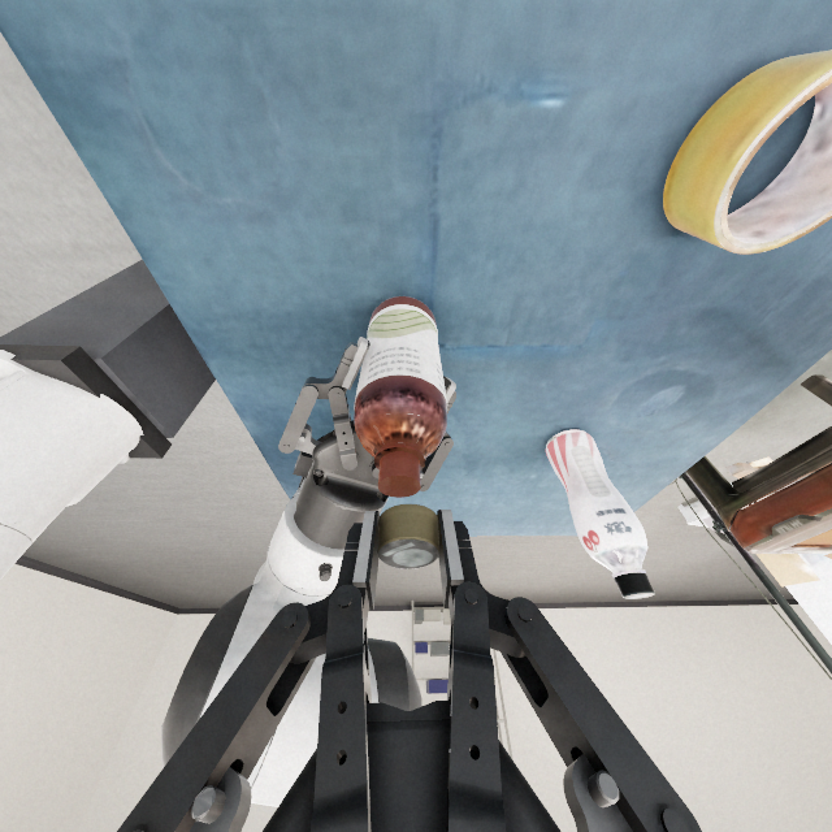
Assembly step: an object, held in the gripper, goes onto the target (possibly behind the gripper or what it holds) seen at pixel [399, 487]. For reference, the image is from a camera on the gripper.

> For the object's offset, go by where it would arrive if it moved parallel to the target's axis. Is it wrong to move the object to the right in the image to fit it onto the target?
Yes
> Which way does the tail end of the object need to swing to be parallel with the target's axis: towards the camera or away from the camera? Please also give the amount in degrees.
Away, 8 degrees
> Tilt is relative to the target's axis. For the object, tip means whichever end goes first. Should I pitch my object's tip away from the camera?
No.
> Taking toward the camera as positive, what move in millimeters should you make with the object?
-5.7 mm
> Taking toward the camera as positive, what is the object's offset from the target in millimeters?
5.7 mm
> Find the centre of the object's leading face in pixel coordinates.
(408, 521)
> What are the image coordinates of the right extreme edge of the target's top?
(421, 487)
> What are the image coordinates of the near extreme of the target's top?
(399, 475)
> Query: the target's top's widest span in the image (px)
43 px
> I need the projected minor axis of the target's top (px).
22 px
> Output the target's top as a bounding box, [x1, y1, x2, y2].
[377, 475, 421, 497]
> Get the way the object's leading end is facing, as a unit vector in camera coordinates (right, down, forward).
[-0.02, -0.62, 0.78]
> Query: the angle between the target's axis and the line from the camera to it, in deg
61 degrees
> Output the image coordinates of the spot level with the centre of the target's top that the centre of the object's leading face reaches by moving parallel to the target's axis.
(408, 482)
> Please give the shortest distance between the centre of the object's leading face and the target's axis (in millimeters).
7.8 mm
